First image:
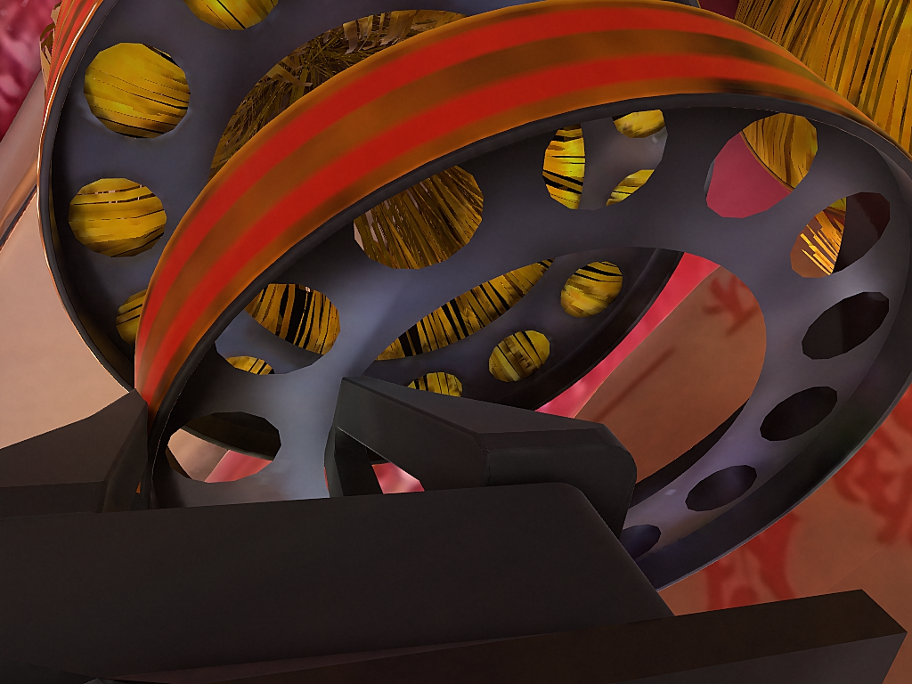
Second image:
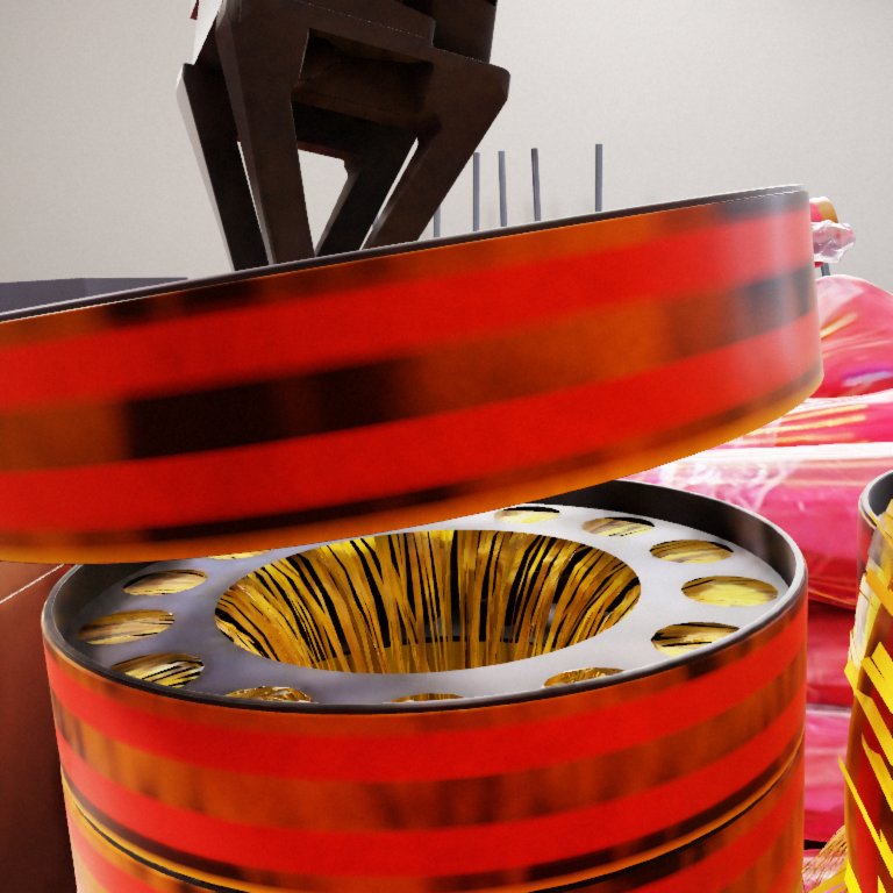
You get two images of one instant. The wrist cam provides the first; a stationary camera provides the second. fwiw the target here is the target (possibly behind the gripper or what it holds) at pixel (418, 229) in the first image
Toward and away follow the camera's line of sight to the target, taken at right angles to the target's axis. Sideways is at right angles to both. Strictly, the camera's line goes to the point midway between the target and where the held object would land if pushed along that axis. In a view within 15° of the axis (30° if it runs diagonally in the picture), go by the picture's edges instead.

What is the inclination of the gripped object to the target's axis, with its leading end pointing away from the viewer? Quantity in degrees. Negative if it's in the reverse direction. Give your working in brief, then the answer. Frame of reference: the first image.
If it were straight, the gripped object would be seen about 47° from end-on
It's seen about 51° from end-on
Its tail end leans 51 - 47 = 4° away from the viewer, so its leading end points toward the viewer
Final answer: -4
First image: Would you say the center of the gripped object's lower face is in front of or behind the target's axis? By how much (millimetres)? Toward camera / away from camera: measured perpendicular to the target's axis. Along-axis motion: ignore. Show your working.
The first image: leading end at (519, 355), target at (418, 229)
The second image: leading end at (385, 419), target at (426, 545)
Let g be the gap along the axis, d the offset away from the first image's camera, and s the offset to the right in the first image
s ≈ 5.8 mm
In the first image it looks 36.6 mm out along the axis: 0.58 g + 0.81 d - 0.02 s = 36.6
In the second image it looks 26.0 mm out along the axis: 0.96 g - 0.24 d - 0.15 s = 26.0
Solving: g = 33.4 mm, d = 21.4 mm
Final answer: 21.4 mm behind
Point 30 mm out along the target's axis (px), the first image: (457, 300)
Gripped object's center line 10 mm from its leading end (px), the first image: (533, 386)
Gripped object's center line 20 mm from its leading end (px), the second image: (368, 322)
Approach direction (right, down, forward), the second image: [0.06, 0.98, 0.18]
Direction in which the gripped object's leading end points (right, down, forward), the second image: [0.16, 0.97, 0.20]
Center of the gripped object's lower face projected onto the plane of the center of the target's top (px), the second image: (396, 575)
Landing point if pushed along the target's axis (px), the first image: (471, 275)
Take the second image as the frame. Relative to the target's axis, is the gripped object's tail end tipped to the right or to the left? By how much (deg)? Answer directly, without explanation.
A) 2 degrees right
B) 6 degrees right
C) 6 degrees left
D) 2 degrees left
C
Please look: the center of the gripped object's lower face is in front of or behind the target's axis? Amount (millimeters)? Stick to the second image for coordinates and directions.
21.0 mm in front
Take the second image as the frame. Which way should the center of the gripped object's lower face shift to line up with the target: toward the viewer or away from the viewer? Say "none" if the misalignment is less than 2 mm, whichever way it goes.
Away
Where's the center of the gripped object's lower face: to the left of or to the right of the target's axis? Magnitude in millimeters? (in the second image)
7.0 mm left
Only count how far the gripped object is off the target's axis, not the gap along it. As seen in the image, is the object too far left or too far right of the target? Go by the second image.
Too far left
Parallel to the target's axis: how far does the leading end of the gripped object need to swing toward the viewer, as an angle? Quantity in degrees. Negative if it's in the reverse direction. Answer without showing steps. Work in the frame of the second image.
1
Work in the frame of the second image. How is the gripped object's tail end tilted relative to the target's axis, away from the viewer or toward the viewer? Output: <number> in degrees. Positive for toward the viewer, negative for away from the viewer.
1
